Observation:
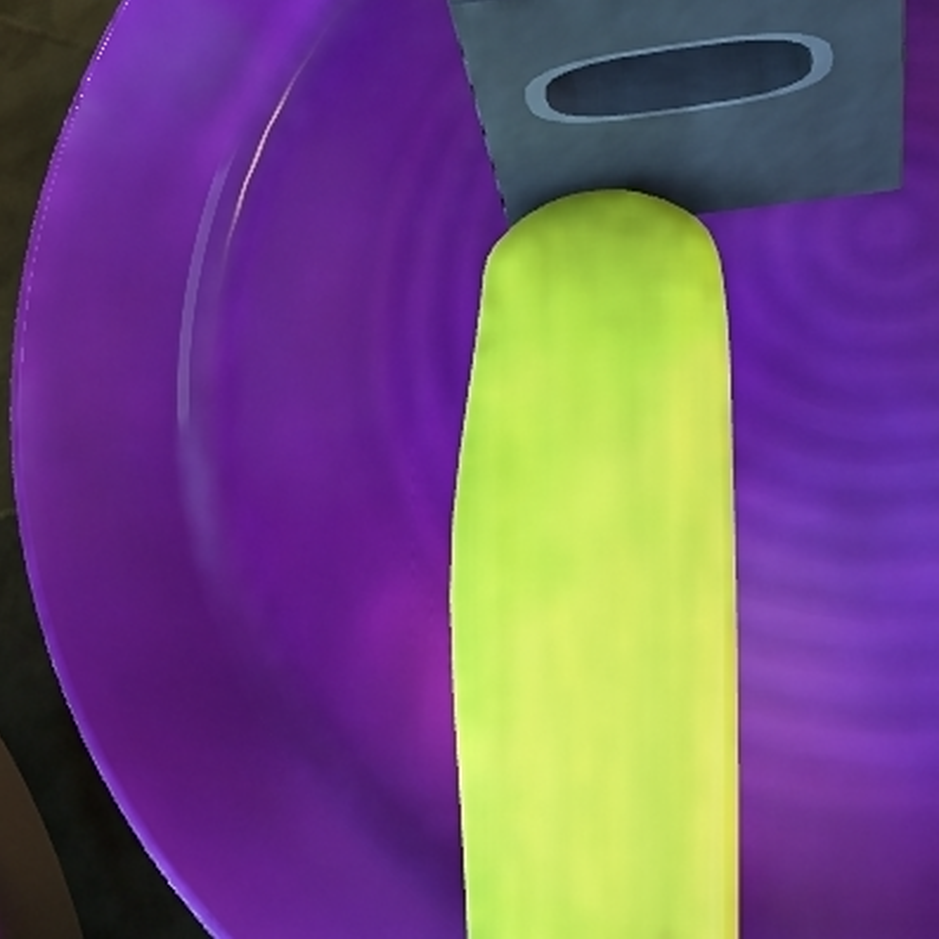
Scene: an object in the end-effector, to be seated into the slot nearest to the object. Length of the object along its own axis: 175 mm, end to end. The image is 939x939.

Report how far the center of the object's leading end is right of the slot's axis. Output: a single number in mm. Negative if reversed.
-7.5
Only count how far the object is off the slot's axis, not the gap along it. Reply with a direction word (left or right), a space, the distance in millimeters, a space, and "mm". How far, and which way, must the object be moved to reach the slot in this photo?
right 7.5 mm
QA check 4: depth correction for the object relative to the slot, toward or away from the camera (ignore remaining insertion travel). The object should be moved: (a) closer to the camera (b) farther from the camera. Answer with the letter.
a
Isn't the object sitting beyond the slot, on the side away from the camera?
Yes
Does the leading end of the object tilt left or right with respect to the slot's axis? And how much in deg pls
1° right
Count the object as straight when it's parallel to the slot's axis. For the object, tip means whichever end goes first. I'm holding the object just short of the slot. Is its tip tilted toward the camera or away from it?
Away from the camera.
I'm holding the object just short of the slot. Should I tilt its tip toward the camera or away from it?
Toward the camera.
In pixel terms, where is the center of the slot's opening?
(678, 79)
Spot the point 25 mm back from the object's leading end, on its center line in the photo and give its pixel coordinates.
(599, 428)
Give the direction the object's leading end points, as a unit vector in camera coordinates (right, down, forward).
[-0.02, -0.69, 0.72]
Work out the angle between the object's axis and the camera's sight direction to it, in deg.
41
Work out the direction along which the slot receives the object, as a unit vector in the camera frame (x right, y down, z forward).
[-0.05, -0.75, 0.66]
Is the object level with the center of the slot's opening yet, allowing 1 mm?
yes
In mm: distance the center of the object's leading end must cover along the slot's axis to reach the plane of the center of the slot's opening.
0.7 mm
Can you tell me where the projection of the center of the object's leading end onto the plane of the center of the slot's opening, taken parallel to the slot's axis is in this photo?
(595, 191)
